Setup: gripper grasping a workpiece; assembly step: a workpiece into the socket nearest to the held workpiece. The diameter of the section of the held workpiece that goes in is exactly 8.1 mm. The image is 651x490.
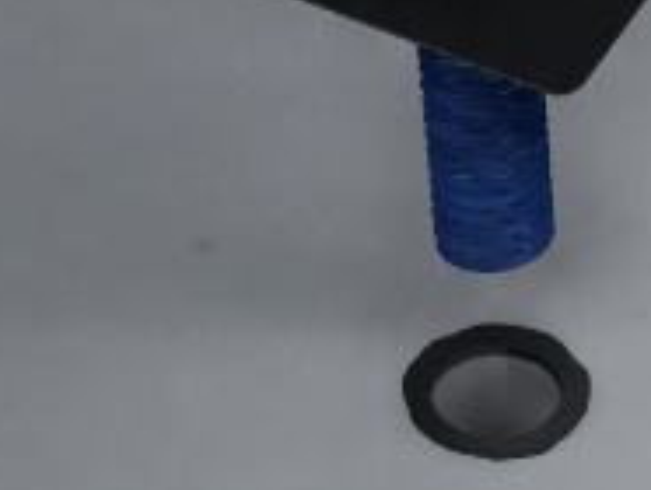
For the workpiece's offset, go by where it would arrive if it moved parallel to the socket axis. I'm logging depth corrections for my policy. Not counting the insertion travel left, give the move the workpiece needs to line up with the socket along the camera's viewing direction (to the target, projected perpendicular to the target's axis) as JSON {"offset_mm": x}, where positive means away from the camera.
{"offset_mm": -4.5}

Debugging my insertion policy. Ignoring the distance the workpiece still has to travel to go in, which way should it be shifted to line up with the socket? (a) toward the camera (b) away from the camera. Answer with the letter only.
a

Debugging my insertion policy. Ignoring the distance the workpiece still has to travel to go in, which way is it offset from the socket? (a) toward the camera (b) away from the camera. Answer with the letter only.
b

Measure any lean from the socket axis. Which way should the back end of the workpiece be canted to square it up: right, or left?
It should be canted right.

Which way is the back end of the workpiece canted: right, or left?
It's canted left.

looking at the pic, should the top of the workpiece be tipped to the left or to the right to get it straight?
right

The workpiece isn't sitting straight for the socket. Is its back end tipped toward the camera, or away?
Away

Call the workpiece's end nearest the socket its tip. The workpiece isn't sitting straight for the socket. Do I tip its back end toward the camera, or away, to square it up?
Toward

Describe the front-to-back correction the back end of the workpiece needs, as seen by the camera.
Leaning toward the camera
